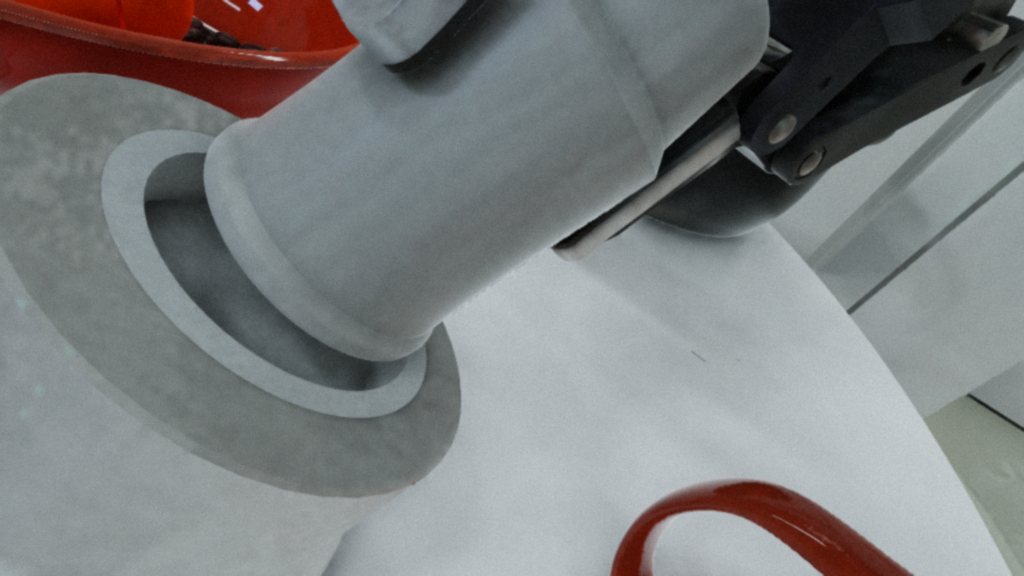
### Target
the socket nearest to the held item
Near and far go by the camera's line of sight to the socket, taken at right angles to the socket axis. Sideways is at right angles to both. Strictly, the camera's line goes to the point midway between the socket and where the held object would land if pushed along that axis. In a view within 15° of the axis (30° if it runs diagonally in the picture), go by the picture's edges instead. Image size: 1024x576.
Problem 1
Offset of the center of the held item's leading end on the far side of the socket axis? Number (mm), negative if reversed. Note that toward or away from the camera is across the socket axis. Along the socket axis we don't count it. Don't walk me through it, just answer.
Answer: 6.3
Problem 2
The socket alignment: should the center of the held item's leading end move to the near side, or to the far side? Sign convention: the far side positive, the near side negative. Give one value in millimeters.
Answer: -6.3
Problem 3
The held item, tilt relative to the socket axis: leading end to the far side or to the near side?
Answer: Far side
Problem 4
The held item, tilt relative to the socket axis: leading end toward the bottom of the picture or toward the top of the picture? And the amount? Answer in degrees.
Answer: 5 degrees up
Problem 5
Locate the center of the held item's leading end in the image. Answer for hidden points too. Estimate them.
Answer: (331, 246)
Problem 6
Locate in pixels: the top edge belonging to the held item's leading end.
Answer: (229, 133)
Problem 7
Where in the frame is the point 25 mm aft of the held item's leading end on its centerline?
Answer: (444, 163)
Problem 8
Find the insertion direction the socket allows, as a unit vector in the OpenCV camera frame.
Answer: [-0.77, 0.60, 0.24]
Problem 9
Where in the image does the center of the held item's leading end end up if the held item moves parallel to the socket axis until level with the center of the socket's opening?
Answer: (320, 256)
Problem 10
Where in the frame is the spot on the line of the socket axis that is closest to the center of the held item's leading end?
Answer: (316, 257)
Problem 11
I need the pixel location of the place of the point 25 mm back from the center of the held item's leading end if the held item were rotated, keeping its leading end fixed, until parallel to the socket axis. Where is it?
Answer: (437, 150)
